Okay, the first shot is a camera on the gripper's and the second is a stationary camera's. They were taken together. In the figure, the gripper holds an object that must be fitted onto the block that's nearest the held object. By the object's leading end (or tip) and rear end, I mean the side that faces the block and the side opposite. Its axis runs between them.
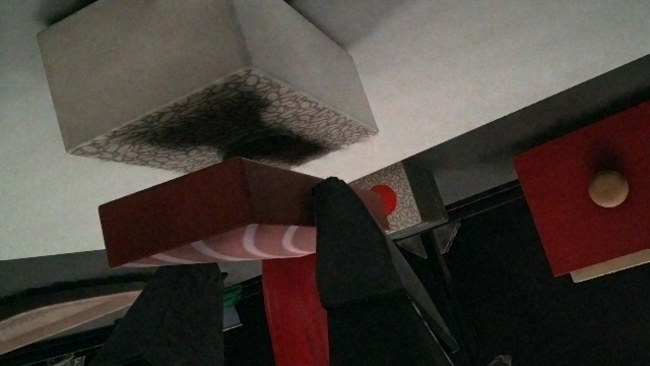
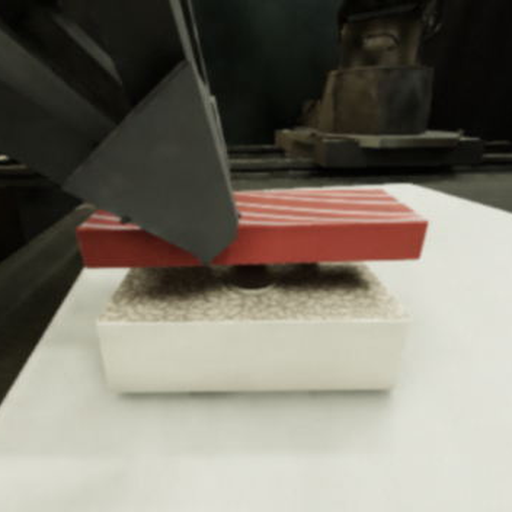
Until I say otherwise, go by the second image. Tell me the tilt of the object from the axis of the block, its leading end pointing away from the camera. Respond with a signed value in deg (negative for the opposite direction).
4

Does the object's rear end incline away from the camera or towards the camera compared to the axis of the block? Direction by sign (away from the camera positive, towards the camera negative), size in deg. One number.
-4

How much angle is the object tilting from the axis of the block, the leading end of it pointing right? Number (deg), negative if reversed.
1
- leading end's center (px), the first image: (272, 197)
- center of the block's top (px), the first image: (257, 149)
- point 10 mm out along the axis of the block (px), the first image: (272, 196)
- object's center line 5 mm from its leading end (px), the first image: (278, 222)
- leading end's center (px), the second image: (251, 240)
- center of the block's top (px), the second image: (251, 275)
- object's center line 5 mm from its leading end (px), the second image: (251, 222)
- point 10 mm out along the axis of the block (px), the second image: (251, 241)
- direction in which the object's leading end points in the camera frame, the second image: [0.02, 0.92, 0.39]
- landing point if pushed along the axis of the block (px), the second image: (250, 275)
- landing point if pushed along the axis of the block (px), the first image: (257, 149)

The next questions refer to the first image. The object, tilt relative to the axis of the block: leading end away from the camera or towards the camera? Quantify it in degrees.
0°
